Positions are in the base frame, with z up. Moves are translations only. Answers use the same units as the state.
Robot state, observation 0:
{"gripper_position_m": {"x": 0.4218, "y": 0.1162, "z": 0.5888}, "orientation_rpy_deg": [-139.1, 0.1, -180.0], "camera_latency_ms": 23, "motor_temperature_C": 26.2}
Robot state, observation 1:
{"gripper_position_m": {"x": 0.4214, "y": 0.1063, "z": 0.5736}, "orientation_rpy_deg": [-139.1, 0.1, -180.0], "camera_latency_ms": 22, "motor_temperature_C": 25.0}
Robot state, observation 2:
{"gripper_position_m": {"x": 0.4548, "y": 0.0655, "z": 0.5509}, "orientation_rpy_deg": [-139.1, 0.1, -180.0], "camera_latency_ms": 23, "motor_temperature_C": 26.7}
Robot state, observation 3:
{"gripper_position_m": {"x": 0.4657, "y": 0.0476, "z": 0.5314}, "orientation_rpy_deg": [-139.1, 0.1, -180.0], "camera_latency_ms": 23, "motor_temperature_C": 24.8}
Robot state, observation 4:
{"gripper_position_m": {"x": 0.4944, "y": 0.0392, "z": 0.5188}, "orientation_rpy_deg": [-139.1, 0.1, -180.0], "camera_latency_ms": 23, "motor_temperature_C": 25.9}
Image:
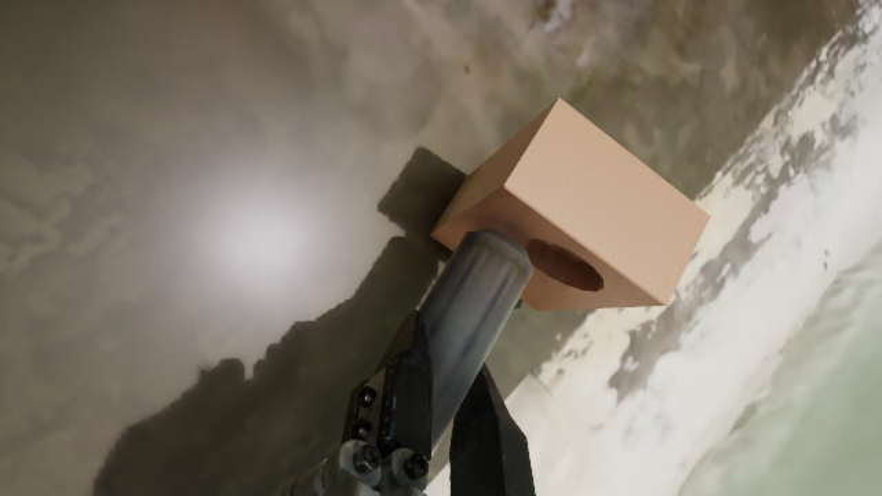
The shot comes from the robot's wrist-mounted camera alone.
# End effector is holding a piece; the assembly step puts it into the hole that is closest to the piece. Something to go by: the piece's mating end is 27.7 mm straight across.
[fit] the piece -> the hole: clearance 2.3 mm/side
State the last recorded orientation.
[-139.1, 0.1, -180.0]
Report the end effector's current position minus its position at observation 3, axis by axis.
{"x": 0.0287, "y": -0.0084, "z": -0.0126}
